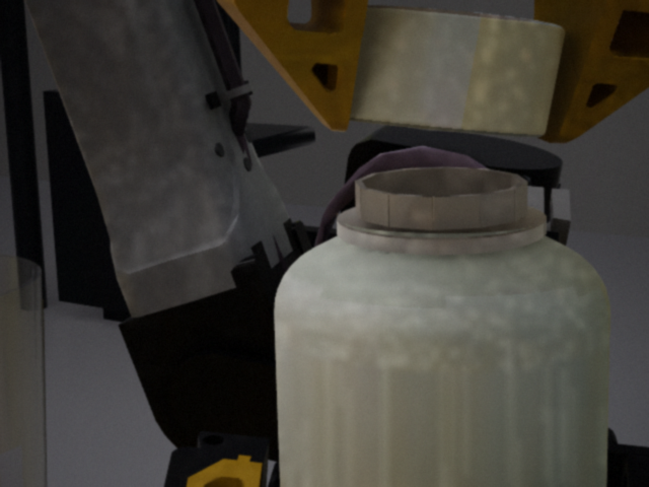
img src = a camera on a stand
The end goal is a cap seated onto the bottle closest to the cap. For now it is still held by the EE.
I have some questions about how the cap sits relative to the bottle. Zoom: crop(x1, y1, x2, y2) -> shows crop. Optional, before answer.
crop(260, 0, 550, 290)
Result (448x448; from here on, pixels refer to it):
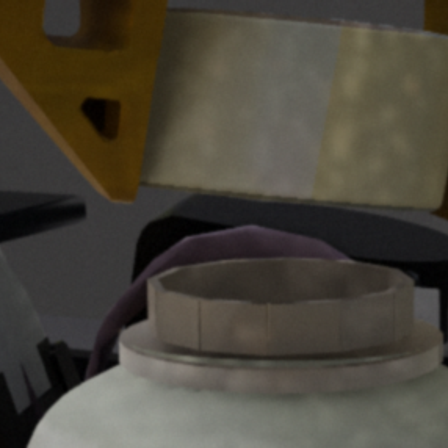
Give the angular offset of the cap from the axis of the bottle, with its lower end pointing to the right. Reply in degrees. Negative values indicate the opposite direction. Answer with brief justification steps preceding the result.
Lower end at (277, 199)
20 mm back along its center line: (294, 50)
If it were straight, that would be at (276, 49)
The difference has a component of 18.4 px to the right
At about 7.52 px/mm, that's 18.4 / 7.52 = 2.4 mm
Its top leans asin(2.4 / 20) = 7° that way, so its lower end points to the left
Answer: -7
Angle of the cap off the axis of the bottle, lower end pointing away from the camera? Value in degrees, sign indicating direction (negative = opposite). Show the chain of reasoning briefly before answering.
If it were straight, the cap would be seen about 82° from end-on
It's seen about 89° from end-on
Its top leans 89 - 82 = 7° further from the camera, so its lower end points nearer to the camera
Answer: -7
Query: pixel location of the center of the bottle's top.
(277, 279)
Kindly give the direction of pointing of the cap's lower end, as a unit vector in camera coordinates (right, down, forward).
[-0.11, 0.99, 0.12]
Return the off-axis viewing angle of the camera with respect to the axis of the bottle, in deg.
80°
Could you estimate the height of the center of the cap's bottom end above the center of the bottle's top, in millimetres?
11.0 mm
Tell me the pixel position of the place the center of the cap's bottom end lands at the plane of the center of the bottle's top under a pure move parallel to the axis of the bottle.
(277, 279)
